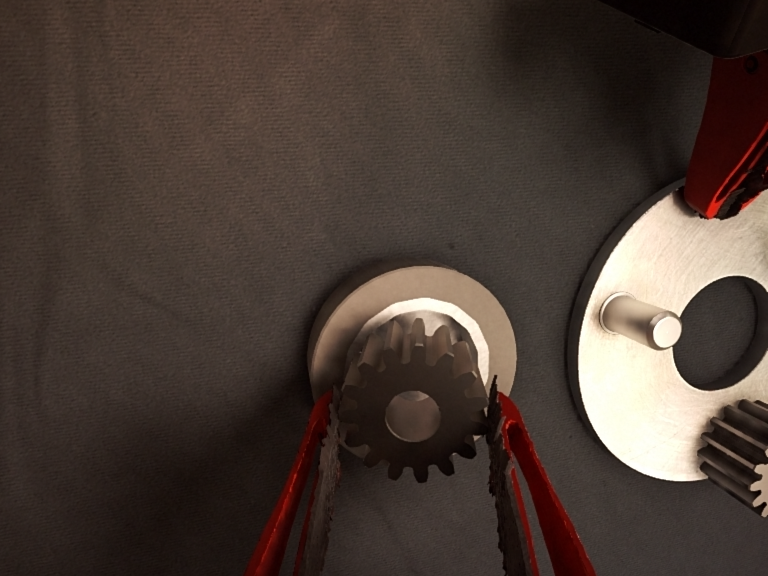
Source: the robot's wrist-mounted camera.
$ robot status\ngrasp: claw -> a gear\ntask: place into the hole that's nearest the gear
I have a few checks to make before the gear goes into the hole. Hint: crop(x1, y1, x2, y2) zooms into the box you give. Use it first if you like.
crop(280, 270, 550, 540)
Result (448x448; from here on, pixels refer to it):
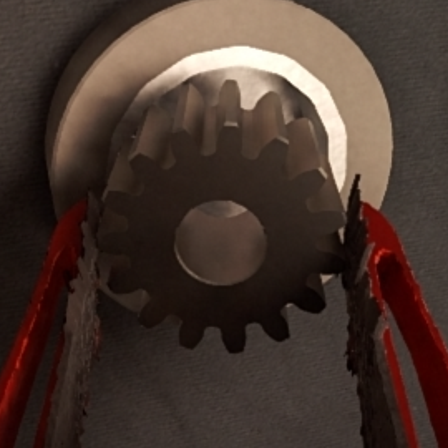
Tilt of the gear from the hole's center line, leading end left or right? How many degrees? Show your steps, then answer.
Leading end at [222, 181]
20 mm back along its center line: [221, 227]
If it were straight, that would be at [253, 226]
The difference has a component of 31.1 px left
At about 5.54 px/mm, that's 31.1 / 5.54 = 5.6 mm
Its back end leans asin(5.6 / 20) = 16° that way, so its leading end points right
Final answer: 16 degrees right
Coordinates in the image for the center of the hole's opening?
[230, 168]
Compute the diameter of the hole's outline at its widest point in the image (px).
212
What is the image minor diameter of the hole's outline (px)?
191
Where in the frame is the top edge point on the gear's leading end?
[223, 78]
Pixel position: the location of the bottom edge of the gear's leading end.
[220, 279]
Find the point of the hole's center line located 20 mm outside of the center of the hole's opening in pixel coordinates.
[260, 209]
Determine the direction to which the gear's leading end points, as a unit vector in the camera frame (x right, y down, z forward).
[0.07, -0.22, 0.97]
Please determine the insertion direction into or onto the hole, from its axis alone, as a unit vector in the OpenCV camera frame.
[-0.21, -0.22, 0.95]
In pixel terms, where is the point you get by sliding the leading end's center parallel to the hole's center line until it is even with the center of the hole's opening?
[213, 168]
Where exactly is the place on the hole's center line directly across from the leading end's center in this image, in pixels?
[239, 181]
